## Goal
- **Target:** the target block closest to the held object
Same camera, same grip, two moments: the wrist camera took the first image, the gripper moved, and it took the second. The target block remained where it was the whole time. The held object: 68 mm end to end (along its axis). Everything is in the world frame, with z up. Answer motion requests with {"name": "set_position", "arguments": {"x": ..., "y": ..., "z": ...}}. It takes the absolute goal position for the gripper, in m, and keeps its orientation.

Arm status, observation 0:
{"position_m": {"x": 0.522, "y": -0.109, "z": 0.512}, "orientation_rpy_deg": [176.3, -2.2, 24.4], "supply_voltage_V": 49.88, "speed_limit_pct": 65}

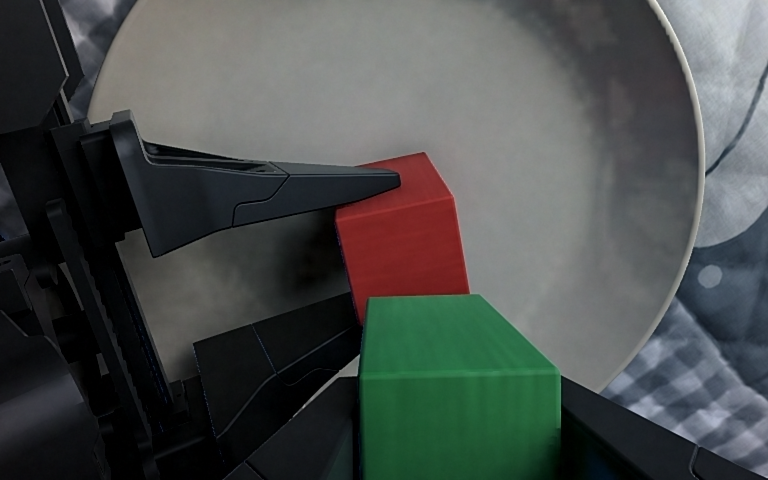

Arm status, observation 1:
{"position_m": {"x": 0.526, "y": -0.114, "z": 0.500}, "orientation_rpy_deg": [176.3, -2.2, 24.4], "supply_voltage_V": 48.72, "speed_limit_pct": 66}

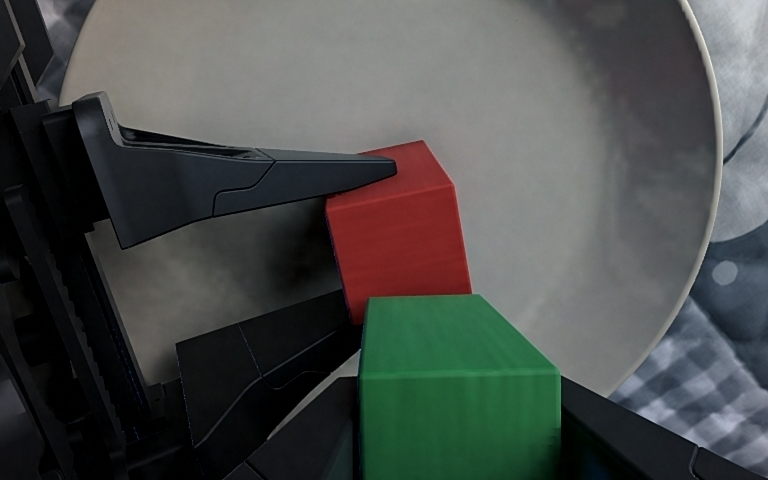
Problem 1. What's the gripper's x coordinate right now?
0.526 m
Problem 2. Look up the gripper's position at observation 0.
{"x": 0.522, "y": -0.109, "z": 0.512}
